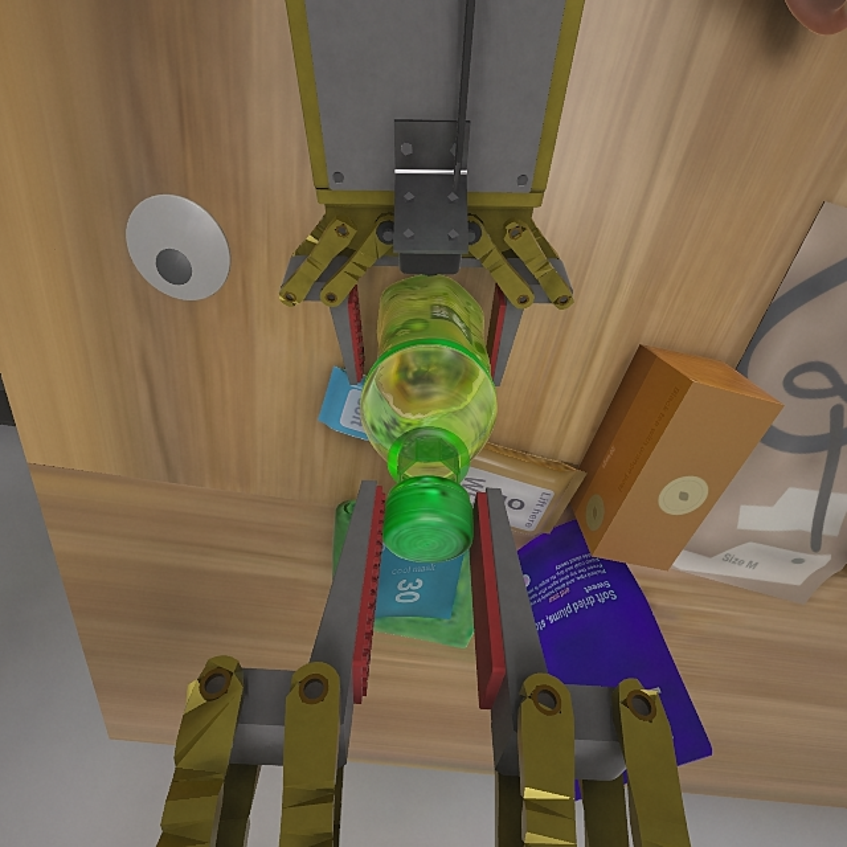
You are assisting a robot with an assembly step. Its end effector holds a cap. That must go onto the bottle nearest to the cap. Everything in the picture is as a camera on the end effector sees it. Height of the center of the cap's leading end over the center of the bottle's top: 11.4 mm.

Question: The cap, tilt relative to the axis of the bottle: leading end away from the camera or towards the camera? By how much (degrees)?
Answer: towards, 17 degrees
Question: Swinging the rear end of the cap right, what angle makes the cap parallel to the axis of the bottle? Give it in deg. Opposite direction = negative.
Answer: 1
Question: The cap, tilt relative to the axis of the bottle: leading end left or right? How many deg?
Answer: right, 1 degree
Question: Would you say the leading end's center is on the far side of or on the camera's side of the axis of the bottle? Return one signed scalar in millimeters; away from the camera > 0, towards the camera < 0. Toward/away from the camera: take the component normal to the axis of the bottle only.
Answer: -2
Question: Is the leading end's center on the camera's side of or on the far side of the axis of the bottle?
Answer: camera's side
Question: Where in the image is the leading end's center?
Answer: (428,499)
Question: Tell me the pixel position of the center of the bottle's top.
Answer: (428,484)
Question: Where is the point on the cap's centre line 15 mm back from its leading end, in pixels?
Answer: (427,538)
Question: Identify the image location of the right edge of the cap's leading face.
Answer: (469,500)
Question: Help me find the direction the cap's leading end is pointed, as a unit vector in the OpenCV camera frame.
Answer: [0.03, -0.73, 0.68]
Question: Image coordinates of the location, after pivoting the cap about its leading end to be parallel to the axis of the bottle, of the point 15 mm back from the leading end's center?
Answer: (428,529)
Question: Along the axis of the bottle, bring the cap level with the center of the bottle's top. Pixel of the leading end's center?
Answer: (428,479)
